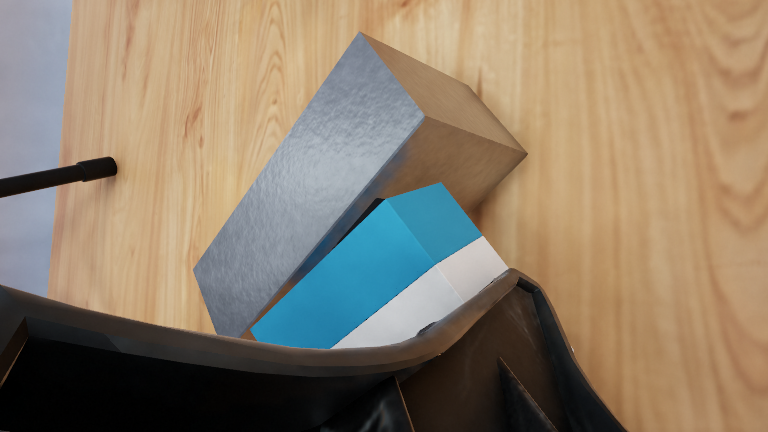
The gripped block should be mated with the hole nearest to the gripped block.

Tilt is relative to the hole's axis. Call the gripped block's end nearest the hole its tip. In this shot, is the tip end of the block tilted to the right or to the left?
It's tilted to the left.

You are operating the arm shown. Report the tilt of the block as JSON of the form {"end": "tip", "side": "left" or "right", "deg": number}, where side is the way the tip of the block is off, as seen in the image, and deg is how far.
{"end": "tip", "side": "left", "deg": 6}

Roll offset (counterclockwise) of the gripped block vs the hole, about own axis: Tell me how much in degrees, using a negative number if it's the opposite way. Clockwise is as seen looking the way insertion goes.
2

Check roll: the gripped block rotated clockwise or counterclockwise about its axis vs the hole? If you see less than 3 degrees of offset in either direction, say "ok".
ok

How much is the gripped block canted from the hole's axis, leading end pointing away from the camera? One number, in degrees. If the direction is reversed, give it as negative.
-17

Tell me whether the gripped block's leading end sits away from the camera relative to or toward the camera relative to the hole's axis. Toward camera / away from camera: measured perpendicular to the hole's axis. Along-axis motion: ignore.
Toward

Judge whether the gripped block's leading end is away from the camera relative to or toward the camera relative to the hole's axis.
Toward
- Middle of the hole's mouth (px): [352, 265]
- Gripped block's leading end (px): [343, 257]
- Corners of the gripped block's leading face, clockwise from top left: [249, 330], [385, 198], [441, 182], [315, 296]
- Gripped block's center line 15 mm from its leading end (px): [374, 299]
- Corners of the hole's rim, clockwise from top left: [376, 197], [440, 207], [335, 316], [267, 323]
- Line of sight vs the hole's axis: 65 degrees
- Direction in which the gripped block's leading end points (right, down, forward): [-0.59, -0.79, 0.19]
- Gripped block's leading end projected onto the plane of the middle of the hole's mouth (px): [328, 229]
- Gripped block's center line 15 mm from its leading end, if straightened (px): [367, 299]
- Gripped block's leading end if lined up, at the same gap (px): [366, 290]
